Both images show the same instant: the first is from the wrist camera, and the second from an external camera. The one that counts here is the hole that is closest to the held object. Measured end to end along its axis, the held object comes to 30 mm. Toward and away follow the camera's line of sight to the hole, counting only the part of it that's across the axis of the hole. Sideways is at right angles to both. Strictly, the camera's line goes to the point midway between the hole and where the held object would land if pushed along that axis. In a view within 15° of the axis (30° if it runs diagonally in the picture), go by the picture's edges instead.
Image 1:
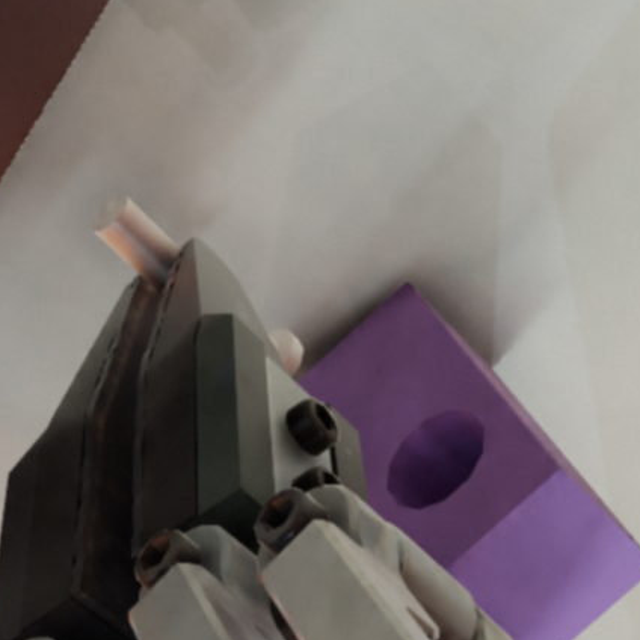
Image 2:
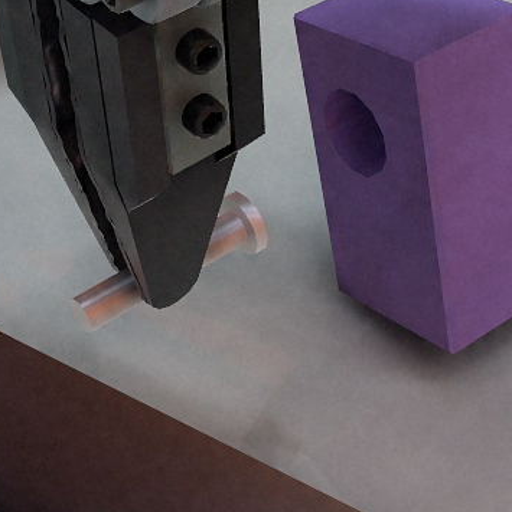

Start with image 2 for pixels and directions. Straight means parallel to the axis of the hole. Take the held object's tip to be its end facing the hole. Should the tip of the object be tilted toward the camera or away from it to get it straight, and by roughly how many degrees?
Away from the camera, 2°
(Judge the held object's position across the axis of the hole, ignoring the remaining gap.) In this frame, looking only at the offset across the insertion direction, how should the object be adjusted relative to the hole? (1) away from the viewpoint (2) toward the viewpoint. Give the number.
1
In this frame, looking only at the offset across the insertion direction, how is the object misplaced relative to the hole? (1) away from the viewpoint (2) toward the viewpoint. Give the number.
2
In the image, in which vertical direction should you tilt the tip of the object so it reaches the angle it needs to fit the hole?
Down
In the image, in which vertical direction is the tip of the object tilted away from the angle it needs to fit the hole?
Up
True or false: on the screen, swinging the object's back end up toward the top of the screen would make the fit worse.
False
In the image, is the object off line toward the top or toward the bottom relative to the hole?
Toward the bottom
